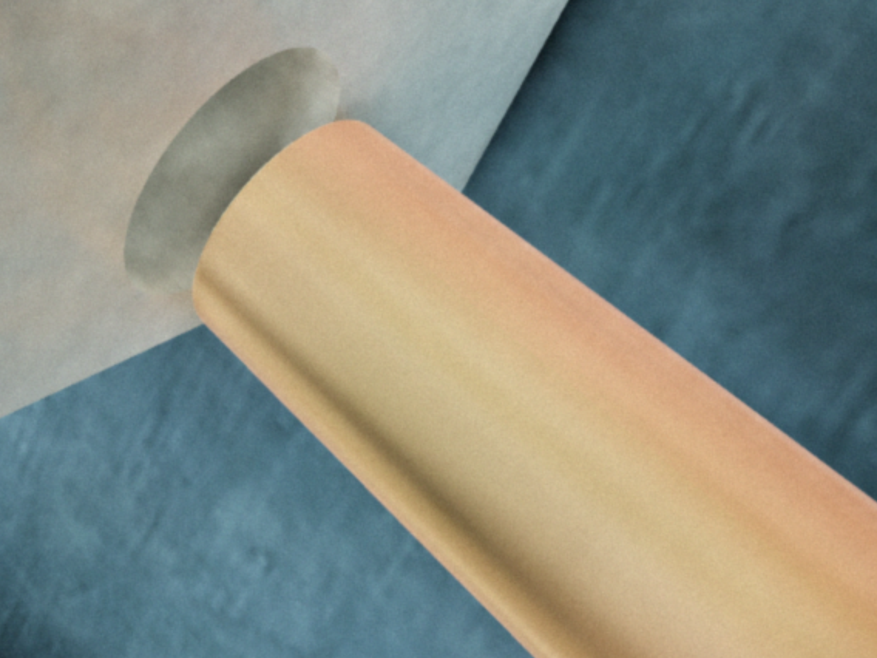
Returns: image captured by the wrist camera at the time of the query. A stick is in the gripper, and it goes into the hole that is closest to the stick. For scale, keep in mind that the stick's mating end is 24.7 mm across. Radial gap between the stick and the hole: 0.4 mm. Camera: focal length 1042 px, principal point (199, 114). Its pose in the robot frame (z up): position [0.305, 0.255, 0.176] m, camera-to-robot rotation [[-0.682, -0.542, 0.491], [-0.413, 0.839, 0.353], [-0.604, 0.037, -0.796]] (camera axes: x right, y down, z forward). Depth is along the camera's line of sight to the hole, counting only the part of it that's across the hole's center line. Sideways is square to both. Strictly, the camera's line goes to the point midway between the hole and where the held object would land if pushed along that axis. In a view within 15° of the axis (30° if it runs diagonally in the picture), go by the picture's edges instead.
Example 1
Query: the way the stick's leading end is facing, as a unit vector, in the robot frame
[1.00, -0.01, -0.03]
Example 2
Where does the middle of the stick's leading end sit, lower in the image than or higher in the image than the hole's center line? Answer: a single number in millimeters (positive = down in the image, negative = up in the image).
0.6
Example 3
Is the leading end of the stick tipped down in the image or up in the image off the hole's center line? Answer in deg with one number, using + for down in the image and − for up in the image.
-1
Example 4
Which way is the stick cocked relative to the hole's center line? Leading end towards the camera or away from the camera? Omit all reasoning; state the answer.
Away
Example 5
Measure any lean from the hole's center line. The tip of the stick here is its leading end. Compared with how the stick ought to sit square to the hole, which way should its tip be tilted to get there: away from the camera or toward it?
Toward it
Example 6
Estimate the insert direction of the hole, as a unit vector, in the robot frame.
[1.00, 0.00, 0.00]
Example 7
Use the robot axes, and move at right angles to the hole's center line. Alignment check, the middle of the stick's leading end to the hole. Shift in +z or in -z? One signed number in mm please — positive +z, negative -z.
11.2
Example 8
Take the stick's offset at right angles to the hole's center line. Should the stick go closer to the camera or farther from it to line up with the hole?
Closer
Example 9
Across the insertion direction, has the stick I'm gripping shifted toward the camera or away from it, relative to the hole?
It has shifted away from the camera.
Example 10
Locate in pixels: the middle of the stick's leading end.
(284, 221)
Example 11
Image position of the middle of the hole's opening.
(238, 175)
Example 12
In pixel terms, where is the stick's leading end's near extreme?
(239, 185)
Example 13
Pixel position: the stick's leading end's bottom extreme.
(201, 318)
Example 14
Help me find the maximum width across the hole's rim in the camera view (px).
302 px
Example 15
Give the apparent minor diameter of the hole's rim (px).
131 px
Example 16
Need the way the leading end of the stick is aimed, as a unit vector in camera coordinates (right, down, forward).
[-0.66, -0.55, 0.51]
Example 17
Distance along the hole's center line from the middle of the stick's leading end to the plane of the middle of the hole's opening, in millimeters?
0.8 mm
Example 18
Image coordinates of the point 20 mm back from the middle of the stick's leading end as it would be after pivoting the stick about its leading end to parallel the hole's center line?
(451, 359)
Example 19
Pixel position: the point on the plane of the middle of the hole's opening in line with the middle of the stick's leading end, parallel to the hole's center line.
(278, 216)
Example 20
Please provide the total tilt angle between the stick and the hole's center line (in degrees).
2°
